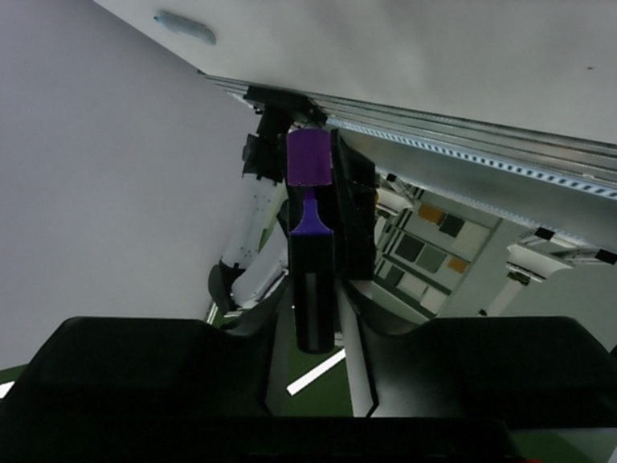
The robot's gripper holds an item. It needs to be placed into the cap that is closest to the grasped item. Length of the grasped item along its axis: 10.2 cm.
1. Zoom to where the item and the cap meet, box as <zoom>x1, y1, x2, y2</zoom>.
<zoom>240, 170, 340, 270</zoom>
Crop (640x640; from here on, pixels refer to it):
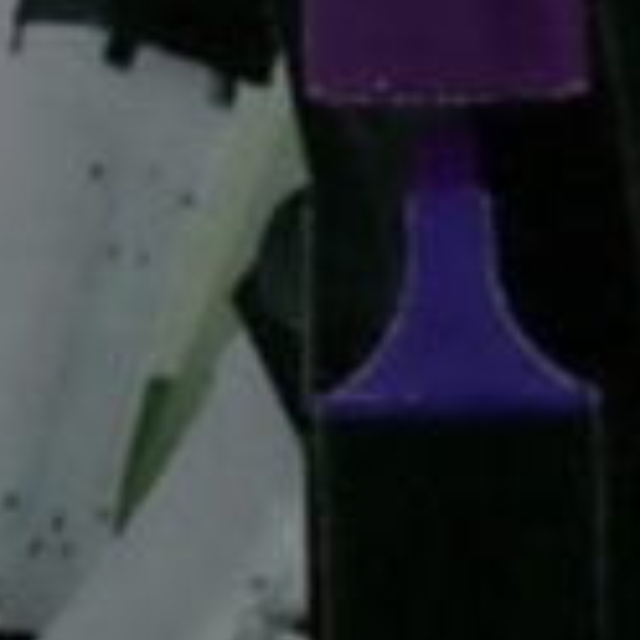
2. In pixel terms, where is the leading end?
(446, 125)
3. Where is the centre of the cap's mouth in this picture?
(446, 91)
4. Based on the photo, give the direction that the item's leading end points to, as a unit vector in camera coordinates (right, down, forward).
[-0.04, -1.00, -0.03]
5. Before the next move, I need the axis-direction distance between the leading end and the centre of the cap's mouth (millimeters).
3.3 mm
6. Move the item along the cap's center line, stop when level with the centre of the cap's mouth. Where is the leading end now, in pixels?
(446, 92)
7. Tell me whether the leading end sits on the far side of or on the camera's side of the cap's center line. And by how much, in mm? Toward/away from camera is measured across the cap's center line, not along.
Unclear from this view: probably between 11.0 mm to the camera's side and 7.0 mm to the far side. A closer look or another angle would help.
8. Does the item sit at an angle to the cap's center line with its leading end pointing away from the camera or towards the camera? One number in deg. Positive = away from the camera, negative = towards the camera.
3.0
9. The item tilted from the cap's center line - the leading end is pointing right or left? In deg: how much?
left, 1.0°
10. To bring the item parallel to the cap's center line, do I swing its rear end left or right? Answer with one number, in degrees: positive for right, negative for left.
-1.0
